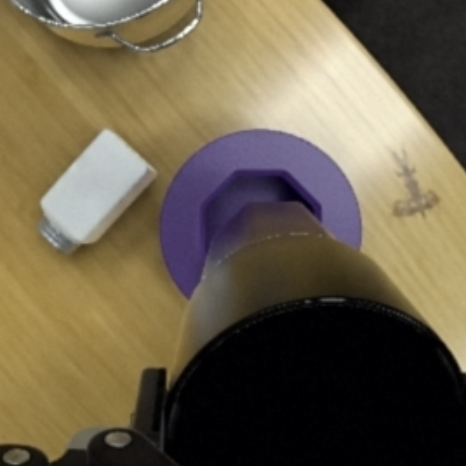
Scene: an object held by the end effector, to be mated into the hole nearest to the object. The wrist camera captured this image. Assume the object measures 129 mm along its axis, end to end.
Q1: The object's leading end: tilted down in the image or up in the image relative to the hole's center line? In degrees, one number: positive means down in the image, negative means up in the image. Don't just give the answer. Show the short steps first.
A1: Leading end at (272, 259)
50 mm back along its center line: (285, 308)
If it were straight, that would be at (279, 266)
The difference has a component of 41.8 px down in the image
At about 2.91 px/mm, that's 41.8 / 2.91 = 14.4 mm
Its back end leans asin(14.4 / 50) = 17° that way, so its leading end points up in the image
=> -17

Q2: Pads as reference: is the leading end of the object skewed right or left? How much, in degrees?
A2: right, 1 deg

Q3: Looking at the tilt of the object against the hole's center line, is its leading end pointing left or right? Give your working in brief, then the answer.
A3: Leading end at (272, 259)
50 mm back along its center line: (285, 308)
If it were straight, that would be at (279, 266)
The difference has a component of 7.4 px right
At about 2.92 px/mm, that's 7.4 / 2.92 = 2.5 mm
Its back end leans asin(2.5 / 50) = 3° that way, so its leading end points left
=> left

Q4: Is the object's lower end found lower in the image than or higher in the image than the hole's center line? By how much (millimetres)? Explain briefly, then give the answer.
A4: Leading end at (272, 259), hole at (261, 230)
Gap along the axis ≈ 48.5 mm
Pushed straight in, it lands at (268, 254)
Its miss has a component of 23.9 px down in the image
Scale that way ≈ 2.03 px/mm
Offset = 23.9 / 2.03 = 11.8 mm
=> lower, 11.8 mm
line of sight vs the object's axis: 20 deg
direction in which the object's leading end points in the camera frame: [0.02, -0.45, 0.89]
